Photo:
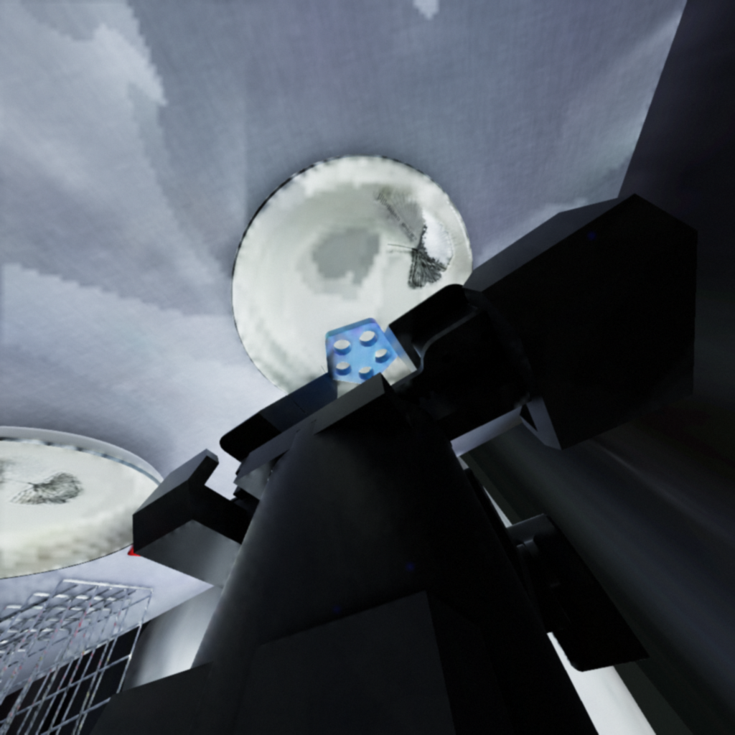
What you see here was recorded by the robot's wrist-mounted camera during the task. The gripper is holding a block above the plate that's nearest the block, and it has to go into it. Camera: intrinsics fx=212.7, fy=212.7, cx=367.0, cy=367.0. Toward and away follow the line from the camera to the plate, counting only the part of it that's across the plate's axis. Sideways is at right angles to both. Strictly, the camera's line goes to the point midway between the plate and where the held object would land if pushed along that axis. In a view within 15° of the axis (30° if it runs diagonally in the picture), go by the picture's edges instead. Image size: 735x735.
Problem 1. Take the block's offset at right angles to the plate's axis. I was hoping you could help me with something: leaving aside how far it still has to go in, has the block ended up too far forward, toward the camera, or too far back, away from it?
back
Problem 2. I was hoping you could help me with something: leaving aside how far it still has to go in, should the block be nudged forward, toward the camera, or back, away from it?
forward
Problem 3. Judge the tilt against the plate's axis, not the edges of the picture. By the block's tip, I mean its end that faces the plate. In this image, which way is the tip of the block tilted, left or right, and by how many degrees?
Right, 8 degrees
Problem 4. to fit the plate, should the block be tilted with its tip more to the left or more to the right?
left
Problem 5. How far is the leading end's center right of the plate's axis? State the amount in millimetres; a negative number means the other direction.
-20.7
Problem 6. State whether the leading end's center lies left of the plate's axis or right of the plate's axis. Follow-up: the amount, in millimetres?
Left, 20.7 mm
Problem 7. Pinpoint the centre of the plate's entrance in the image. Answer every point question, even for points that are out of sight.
[370, 320]
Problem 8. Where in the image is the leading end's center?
[358, 351]
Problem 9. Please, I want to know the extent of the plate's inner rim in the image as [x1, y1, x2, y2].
[237, 160, 470, 406]
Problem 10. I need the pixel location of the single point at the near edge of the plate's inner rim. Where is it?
[284, 189]
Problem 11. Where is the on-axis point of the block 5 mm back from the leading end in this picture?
[359, 355]
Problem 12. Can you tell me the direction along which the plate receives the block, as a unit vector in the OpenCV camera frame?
[-0.32, -0.54, 0.78]
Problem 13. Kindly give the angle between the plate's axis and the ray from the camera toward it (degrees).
29°
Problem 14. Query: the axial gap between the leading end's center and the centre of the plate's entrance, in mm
12.4 mm
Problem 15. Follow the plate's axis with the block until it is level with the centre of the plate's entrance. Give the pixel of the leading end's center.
[354, 343]
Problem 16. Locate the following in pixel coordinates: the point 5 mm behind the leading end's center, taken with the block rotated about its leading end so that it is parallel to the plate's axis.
[360, 354]
